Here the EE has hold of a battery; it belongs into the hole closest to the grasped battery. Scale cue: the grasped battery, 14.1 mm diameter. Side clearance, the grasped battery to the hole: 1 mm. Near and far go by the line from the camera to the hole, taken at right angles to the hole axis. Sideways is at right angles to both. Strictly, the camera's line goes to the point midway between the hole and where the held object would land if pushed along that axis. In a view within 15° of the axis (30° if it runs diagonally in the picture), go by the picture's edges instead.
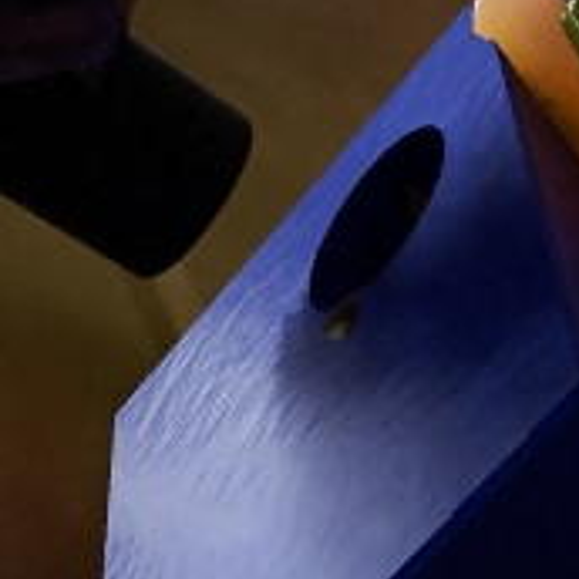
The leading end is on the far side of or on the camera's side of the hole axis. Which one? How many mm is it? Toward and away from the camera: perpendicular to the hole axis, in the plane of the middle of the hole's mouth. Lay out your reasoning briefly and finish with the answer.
Leading end at (198, 199), hole at (375, 217)
Gap along the axis ≈ 9.0 mm
Pushed straight in, it lands at (311, 271)
Its miss has a component of 23.0 px away from the camera
Scale that way ≈ 4.45 px/mm
Offset = 23.0 / 4.45 = 5.2 mm
So: 5.2 mm to the far side
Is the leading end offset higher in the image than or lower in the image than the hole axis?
lower
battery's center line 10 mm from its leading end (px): (59, 108)
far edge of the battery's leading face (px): (178, 183)
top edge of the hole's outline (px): (436, 126)
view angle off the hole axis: 72 degrees
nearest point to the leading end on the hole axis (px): (261, 140)
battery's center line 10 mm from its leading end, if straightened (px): (58, 109)
